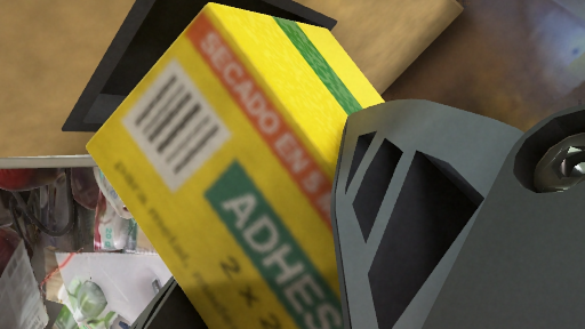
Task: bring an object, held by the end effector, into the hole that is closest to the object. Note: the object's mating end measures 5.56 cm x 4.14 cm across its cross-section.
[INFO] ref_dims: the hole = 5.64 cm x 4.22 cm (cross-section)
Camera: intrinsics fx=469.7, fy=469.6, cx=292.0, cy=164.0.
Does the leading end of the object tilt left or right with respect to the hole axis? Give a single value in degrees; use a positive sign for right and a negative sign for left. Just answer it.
-1
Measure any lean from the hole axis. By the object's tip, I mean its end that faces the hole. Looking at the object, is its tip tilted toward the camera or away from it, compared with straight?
toward
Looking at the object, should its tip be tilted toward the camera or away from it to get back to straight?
away
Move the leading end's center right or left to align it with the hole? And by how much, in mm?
Right, 0.7 mm
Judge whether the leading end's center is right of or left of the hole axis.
Left
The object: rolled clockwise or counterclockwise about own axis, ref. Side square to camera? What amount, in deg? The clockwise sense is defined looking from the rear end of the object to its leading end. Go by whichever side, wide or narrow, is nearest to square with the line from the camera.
Counterclockwise, 27°
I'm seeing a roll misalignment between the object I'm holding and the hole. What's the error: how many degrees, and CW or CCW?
2° CW
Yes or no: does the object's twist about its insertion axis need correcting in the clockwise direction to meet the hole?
No
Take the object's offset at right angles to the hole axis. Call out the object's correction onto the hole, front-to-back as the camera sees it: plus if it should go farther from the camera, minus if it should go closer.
+7.0 mm
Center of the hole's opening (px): (218,69)
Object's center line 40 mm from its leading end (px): (323,212)
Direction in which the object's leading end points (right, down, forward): [-0.60, -0.79, 0.13]
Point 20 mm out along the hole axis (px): (260,126)
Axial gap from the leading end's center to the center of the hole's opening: 6.8 mm
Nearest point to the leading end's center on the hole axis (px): (231,87)
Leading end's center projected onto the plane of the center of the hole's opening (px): (205,57)
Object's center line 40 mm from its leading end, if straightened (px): (318,210)
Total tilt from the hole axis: 12°
